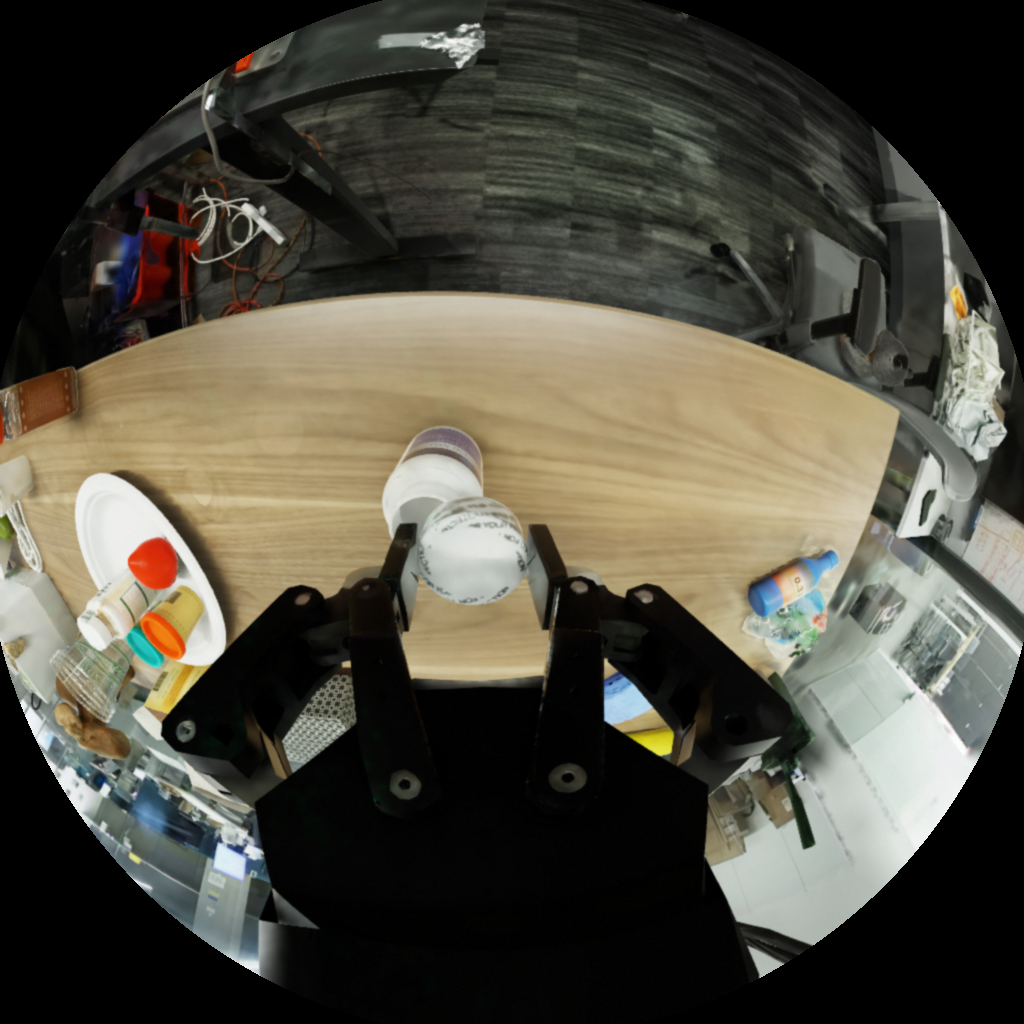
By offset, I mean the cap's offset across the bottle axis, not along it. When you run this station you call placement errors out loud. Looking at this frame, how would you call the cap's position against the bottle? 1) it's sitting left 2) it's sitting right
2
